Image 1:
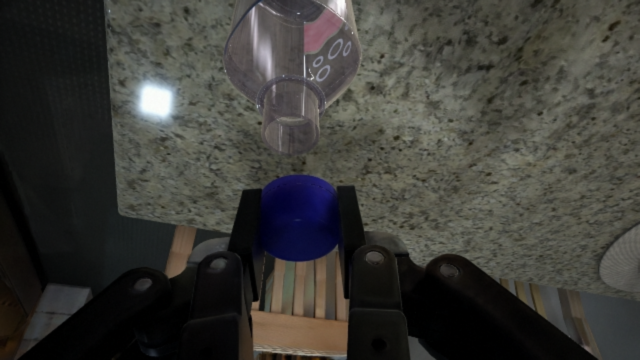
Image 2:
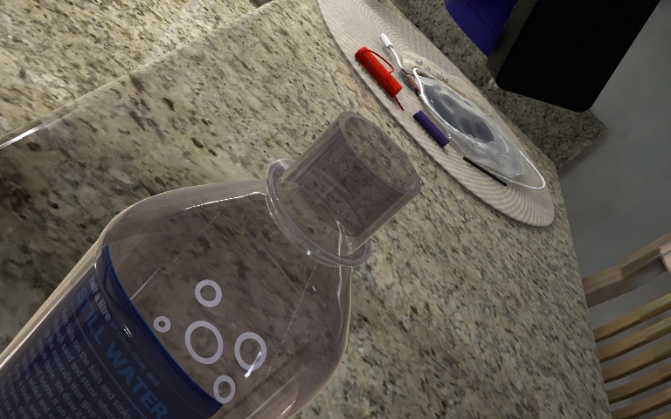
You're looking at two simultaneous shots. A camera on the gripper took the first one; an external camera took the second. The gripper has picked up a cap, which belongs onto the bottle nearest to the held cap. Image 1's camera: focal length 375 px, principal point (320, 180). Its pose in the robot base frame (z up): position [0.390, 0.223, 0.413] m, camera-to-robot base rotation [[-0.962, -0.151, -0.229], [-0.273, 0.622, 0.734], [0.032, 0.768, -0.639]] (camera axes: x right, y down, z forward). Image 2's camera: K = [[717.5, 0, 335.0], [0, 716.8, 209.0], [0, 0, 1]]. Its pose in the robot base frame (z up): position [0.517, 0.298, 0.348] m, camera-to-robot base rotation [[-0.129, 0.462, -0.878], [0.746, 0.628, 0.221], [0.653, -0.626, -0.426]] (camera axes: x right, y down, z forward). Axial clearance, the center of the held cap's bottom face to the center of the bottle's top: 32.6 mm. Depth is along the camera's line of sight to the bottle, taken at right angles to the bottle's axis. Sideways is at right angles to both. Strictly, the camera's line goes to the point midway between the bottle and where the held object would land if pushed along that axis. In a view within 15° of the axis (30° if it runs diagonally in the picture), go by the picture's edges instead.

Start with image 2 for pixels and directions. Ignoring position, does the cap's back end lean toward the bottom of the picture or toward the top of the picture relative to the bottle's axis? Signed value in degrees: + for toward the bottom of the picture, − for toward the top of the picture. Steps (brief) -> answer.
Leading end at (493, 48)
10 mm back along its center line: (529, 12)
If it were straight, that would be at (530, 13)
The difference has a component of 1.2 px toward the top of the picture
At about 4.87 px/mm, that's 1.2 / 4.87 = 0.2 mm
Its back end leans asin(0.2 / 10) = 1° that way, so its leading end points toward the bottom of the picture
So: -1

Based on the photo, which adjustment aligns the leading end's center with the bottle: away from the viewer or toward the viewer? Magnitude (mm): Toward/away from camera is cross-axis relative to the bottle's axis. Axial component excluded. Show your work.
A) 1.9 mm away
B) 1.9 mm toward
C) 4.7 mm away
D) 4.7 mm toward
Image 2: leading end at (493, 48), bottle at (380, 152)
Image 1: leading end at (299, 200), bottle at (290, 135)
Let g be the gap along the axis, d the offset away from image 2's camera, and s the offset downward in image 2
s ≈ 0.8 mm
In image 2 it looks 32.3 mm out along the axis: 0.94 g + 0.33 d = 32.3
In image 1 it looks 3.9 mm across the axis (right is positive): 0.91 d - 0.42 s = 3.9
Solving: g = 32.7 mm, d = 4.7 mm
So: D
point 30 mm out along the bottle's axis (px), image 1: (289, 190)
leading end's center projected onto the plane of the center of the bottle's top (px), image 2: (388, 150)
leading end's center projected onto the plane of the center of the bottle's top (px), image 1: (299, 140)

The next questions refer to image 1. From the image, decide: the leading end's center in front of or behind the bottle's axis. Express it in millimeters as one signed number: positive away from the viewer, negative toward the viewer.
2.7

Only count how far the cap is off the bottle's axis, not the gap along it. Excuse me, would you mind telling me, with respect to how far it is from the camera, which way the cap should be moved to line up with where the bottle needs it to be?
Nearer the camera
